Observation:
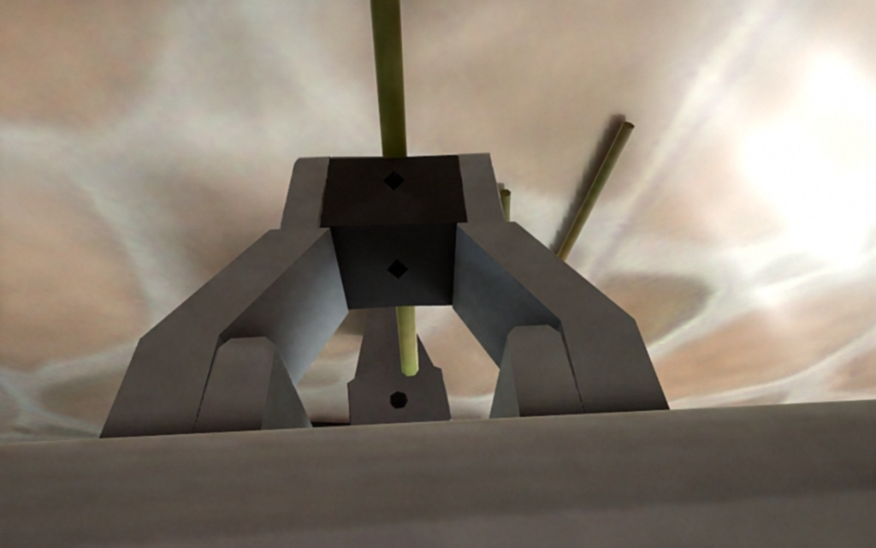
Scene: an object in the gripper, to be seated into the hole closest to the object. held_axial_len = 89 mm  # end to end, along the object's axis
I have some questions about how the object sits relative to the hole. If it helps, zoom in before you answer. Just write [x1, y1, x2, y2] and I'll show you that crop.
[310, 320, 490, 500]
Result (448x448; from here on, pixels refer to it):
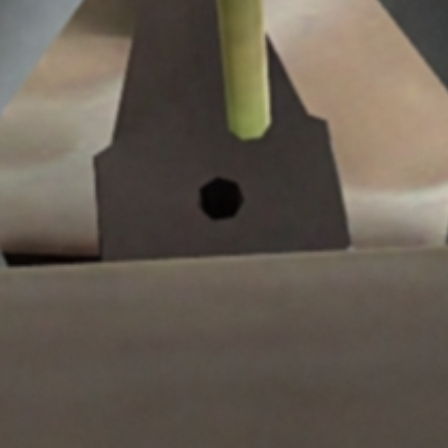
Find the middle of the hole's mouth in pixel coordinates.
(220, 198)
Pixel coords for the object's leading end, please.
(249, 122)
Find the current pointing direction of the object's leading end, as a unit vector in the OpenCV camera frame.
[0.00, 0.71, 0.71]
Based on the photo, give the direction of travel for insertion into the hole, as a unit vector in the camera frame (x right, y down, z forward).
[-0.02, 0.65, 0.76]
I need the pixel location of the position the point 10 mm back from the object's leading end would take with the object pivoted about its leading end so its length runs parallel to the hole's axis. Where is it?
(246, 65)
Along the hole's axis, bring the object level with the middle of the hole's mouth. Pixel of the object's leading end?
(253, 220)
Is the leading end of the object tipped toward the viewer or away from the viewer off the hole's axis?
Toward
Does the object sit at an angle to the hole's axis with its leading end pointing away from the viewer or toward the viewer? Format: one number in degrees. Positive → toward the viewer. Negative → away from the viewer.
5
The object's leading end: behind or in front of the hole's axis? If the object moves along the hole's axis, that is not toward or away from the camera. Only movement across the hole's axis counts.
In front
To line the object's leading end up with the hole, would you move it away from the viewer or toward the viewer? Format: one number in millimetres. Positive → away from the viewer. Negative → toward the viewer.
3
